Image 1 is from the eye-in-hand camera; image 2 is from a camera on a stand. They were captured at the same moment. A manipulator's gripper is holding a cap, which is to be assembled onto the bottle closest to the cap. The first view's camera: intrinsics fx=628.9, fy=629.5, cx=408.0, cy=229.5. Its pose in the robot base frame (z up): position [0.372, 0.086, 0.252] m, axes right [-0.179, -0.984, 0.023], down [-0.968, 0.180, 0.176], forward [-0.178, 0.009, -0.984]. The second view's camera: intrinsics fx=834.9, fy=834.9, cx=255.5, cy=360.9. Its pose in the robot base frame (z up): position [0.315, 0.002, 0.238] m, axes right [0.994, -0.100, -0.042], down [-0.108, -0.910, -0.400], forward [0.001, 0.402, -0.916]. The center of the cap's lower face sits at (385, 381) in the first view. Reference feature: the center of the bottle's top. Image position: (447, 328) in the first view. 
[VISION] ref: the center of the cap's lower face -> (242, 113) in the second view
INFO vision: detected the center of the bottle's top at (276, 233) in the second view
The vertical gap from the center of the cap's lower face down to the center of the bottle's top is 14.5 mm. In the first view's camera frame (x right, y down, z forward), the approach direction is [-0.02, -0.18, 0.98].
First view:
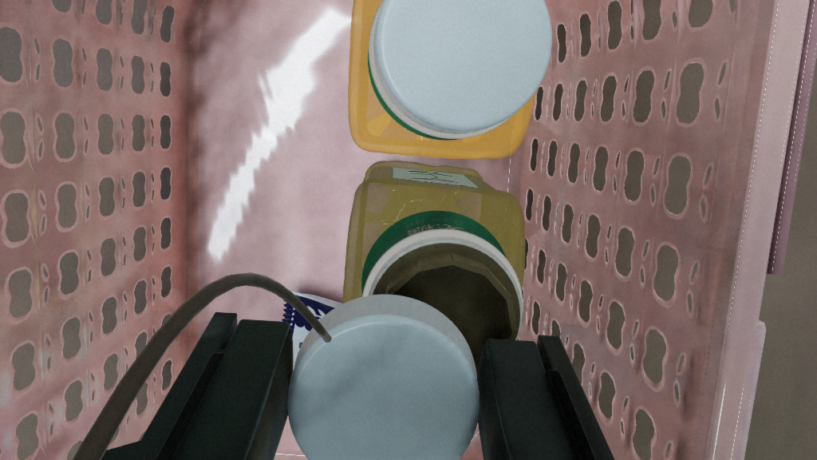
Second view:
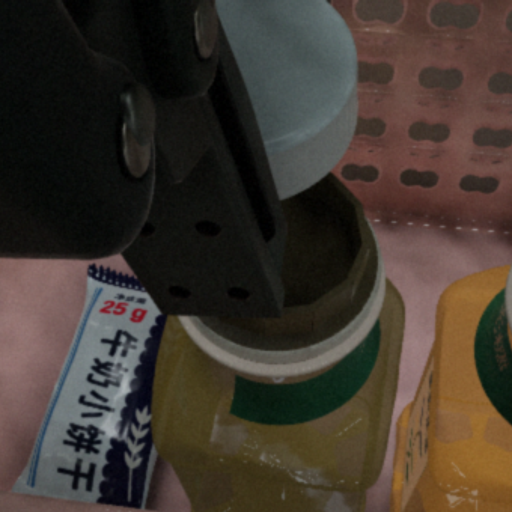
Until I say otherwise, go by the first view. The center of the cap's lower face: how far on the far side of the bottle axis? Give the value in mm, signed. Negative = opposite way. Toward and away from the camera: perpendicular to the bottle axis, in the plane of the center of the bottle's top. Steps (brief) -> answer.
The first view: leading end at (385, 381), bottle at (447, 328)
The second view: leading end at (242, 113), bottle at (276, 233)
Let g be the gap along the axis, d the offset away from the first view's camera, and s the offset to the right in the first view
s ≈ -15.1 mm
In the first view it looks 7.5 mm out along the axis: 0.34 g + 0.93 d + 0.14 s = 7.5
In the second view it looks 20.5 mm out along the axis: 0.53 g - 0.85 s = 20.5
Solving: g = 14.5 mm, d = 5.1 mm
Answer: 5.1

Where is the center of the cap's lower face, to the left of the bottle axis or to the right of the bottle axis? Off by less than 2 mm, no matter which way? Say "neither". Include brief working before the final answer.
Leading end at (385, 381), bottle at (447, 328)
Gap along the axis ≈ 14.5 mm
Pushed straight on, it lands at (386, 355)
Its miss has a component of 64.2 px to the left
Scale that way ≈ 4.24 px/mm
Offset = 64.2 / 4.24 = 15.1 mm
Answer: left

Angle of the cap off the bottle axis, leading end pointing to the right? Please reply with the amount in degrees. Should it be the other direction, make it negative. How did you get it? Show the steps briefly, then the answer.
Leading end at (385, 381)
10 mm back along its center line: (383, 402)
If it were straight, that would be at (384, 401)
The difference has a component of 0.9 px to the left
At about 5.04 px/mm, that's 0.9 / 5.04 = 0.2 mm
Its rear end leans asin(0.2 / 10) = 1° that way, so its leading end points to the right
Answer: 1

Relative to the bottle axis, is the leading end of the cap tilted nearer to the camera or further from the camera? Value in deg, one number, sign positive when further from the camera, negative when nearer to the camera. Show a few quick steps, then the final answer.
If it were straight, the cap would be seen about 24° from end-on
It's seen about 25° from end-on
Its rear end leans 25 - 24 = 1° further from the camera, so its leading end points nearer to the camera
Answer: -1
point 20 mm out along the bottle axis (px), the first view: (456, 361)
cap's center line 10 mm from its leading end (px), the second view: (237, 70)
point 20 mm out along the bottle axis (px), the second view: (274, 164)
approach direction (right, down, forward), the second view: [0.04, 0.40, 0.92]
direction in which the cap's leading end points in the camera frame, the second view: [0.06, 0.42, 0.91]
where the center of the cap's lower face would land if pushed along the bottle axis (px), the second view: (246, 165)

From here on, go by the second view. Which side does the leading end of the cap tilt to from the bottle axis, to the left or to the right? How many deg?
right, 1°

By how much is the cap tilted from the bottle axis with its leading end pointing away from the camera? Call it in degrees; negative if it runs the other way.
-1

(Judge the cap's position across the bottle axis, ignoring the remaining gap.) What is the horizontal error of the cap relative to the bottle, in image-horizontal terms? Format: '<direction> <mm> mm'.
left 4.6 mm

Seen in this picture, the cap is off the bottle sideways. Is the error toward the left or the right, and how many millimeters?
Toward the left, 4.6 mm
